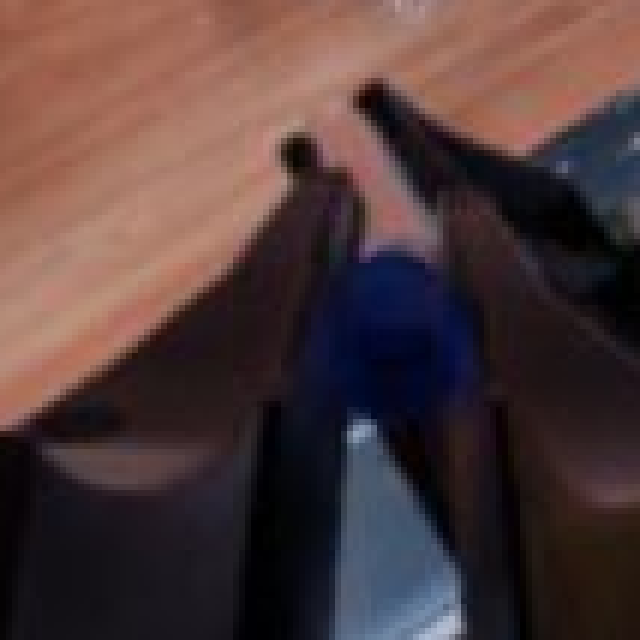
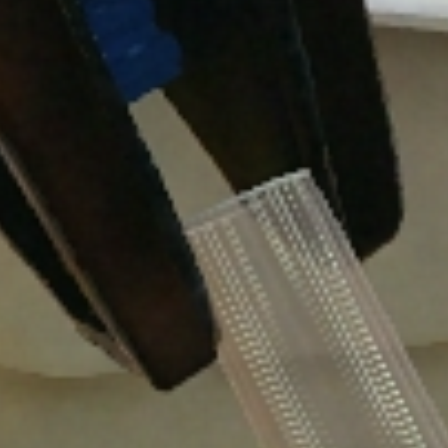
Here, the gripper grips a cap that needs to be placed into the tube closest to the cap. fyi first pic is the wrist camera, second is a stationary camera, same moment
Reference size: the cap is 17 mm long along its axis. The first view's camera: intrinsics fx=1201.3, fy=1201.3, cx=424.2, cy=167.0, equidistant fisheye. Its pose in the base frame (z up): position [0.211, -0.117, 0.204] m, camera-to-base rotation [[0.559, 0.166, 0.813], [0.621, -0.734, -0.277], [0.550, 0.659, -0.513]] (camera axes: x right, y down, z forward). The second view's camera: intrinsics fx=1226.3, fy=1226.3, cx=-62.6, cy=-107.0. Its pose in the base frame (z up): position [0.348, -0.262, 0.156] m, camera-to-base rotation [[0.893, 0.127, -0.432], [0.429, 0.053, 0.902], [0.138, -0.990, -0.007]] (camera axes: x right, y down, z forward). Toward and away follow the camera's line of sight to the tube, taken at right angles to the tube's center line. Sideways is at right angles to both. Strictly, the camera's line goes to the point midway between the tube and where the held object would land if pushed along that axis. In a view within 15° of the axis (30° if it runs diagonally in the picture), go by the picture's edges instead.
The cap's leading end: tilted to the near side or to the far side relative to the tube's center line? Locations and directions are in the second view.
Far side
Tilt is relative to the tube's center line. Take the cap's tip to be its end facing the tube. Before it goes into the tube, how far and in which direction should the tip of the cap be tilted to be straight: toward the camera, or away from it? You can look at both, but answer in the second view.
12.5° toward the camera
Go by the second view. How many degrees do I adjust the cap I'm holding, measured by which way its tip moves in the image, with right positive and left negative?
-5.9°
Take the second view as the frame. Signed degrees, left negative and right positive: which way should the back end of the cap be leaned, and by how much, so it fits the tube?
+5.9°
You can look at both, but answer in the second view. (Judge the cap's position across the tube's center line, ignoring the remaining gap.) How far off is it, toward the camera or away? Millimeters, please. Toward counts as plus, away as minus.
-2.1 mm
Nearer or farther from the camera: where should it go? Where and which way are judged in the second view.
nearer
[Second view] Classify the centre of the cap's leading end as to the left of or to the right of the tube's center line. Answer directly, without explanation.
Left
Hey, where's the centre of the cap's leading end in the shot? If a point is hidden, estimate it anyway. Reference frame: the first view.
x=394, y=284
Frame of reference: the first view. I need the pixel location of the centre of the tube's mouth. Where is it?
x=402, y=273
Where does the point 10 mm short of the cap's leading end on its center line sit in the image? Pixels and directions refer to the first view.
x=393, y=335
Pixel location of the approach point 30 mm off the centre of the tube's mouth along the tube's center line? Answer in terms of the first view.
x=451, y=388
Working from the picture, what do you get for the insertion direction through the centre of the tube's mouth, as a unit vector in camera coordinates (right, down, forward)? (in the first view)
[-0.18, -0.30, 0.94]
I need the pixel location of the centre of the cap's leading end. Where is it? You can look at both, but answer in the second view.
x=132, y=101
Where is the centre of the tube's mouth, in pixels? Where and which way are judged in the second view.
x=235, y=204
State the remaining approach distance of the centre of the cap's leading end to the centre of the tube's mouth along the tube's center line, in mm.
10.6 mm
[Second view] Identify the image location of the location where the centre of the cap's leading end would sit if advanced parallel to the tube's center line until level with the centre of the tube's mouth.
x=192, y=227
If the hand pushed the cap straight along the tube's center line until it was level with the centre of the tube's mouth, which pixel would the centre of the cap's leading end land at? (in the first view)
x=381, y=250
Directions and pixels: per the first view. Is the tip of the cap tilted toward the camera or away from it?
toward
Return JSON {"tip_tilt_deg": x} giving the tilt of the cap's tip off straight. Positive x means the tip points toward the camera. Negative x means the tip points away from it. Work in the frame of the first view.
{"tip_tilt_deg": 5.5}
